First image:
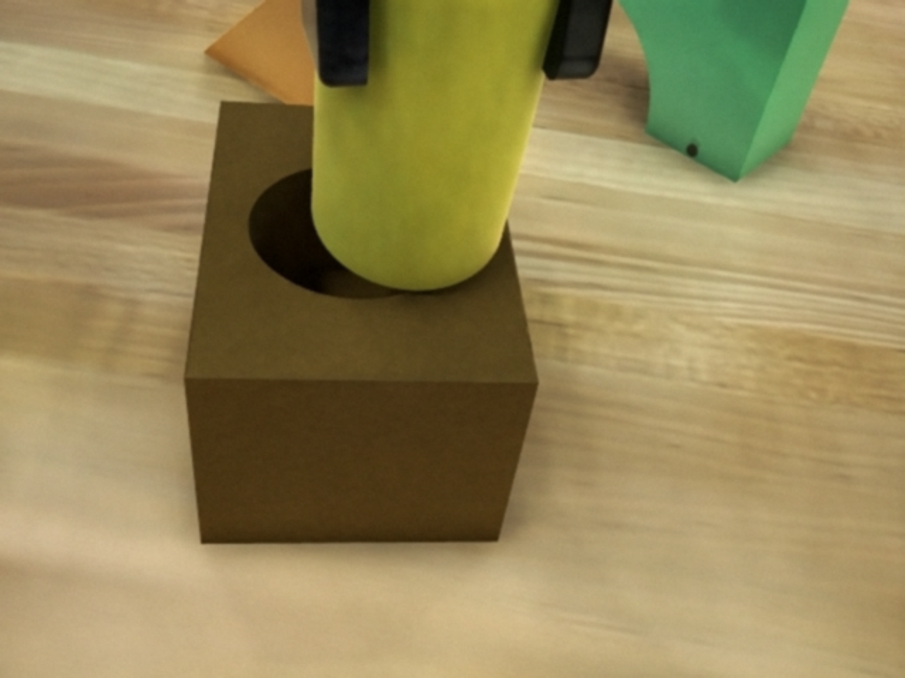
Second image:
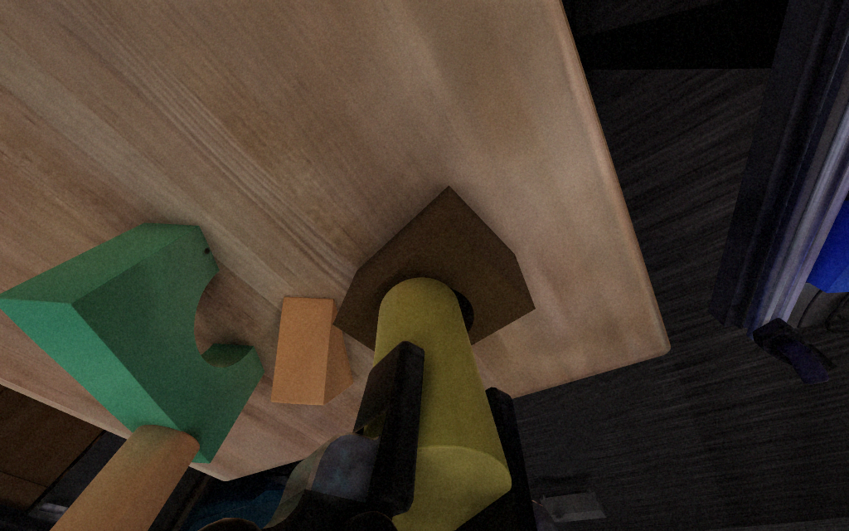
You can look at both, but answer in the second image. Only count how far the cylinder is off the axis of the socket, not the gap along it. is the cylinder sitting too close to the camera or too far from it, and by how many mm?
too close to the camera, 8.0 mm

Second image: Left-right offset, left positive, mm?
7.0 mm

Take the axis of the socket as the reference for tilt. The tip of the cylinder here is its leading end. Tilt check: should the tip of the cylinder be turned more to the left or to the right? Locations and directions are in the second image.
right

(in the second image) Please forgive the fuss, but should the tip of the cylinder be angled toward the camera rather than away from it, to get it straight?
Yes

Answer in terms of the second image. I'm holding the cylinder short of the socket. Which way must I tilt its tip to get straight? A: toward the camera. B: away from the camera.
A
